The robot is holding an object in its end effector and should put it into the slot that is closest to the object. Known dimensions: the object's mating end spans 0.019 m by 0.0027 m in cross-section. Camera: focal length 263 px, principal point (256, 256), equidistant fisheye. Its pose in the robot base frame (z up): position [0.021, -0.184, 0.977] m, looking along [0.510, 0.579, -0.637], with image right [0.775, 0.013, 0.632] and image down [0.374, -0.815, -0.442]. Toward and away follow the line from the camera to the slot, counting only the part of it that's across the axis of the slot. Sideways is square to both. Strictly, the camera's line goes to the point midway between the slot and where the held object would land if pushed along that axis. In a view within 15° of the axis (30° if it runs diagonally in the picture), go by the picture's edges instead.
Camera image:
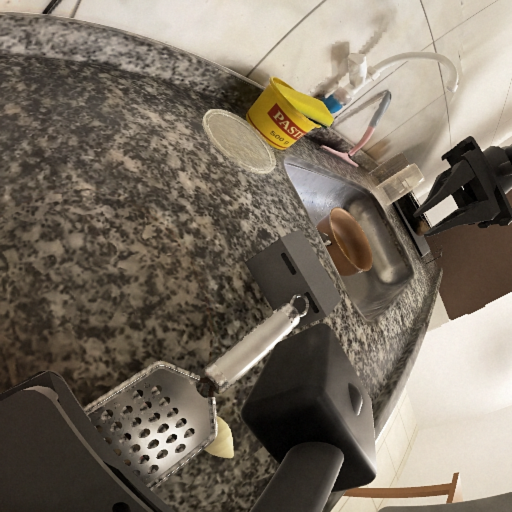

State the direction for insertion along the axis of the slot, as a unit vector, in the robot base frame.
[0.74, 0.67, 0.00]
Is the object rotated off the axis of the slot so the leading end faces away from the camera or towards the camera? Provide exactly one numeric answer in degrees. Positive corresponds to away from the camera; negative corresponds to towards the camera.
-8
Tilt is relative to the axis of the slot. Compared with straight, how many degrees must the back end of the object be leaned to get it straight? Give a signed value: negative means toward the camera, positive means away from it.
-8°
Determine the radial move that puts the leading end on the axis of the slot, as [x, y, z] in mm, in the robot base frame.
[3.7, -4.0, 1.7]
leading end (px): (307, 298)
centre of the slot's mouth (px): (311, 302)
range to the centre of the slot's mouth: 23.3 cm
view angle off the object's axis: 44°
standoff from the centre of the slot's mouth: 0.2 mm
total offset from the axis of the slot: 5.7 mm
